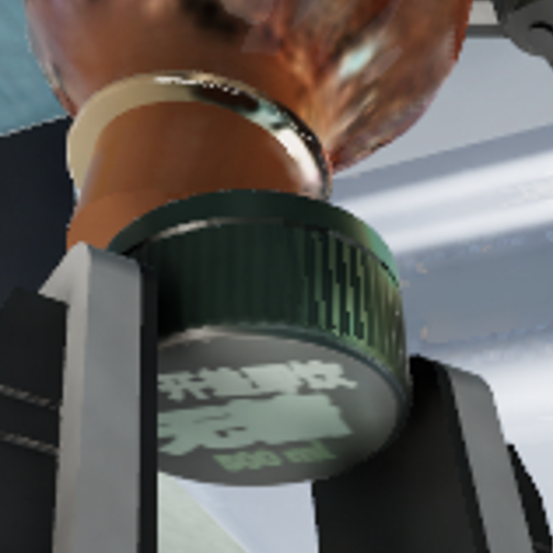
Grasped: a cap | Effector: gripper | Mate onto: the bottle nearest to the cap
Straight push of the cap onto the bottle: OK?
Not yet. Tilt the cap's tail end 10° left, pivoting on its leading end. Move the cap 8.1 mm left and 10.8 mm to the far side. Then push it straight on.

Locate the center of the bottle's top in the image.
[172, 264]

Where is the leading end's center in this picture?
[244, 282]

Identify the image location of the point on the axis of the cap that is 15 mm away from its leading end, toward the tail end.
[249, 412]

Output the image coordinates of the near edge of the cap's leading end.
[268, 187]

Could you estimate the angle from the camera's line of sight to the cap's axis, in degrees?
55°

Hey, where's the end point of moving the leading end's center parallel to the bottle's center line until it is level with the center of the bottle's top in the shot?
[255, 220]

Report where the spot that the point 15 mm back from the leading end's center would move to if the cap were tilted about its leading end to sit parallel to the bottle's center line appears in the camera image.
[221, 407]
